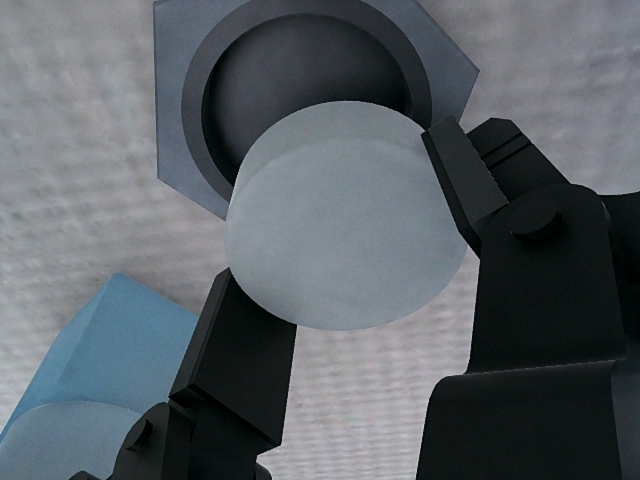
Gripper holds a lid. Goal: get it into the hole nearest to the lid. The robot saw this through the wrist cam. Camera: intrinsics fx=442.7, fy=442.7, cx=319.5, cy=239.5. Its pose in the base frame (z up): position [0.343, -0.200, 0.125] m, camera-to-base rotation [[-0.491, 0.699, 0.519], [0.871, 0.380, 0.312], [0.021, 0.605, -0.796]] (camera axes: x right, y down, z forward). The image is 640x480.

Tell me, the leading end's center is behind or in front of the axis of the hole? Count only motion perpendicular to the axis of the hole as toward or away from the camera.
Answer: behind

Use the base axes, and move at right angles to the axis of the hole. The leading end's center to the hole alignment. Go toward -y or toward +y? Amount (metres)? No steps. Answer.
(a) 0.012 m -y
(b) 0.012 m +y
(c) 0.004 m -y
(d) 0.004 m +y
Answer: a

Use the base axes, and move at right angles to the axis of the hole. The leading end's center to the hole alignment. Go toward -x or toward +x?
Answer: -x

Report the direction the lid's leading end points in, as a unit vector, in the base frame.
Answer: [-0.01, -0.01, -1.00]

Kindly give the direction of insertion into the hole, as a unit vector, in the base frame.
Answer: [0.00, 0.00, -1.00]

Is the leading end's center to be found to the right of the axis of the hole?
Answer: yes

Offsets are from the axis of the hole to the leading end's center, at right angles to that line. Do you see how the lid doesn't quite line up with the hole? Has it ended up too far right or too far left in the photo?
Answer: It's ended up too far right.

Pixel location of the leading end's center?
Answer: x=341, y=203

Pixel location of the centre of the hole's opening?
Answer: x=307, y=129

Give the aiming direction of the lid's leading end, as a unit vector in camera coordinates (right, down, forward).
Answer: [-0.02, -0.62, 0.79]

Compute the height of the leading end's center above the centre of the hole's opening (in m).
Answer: 0.018

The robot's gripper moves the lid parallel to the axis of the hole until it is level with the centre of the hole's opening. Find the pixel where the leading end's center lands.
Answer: x=337, y=167
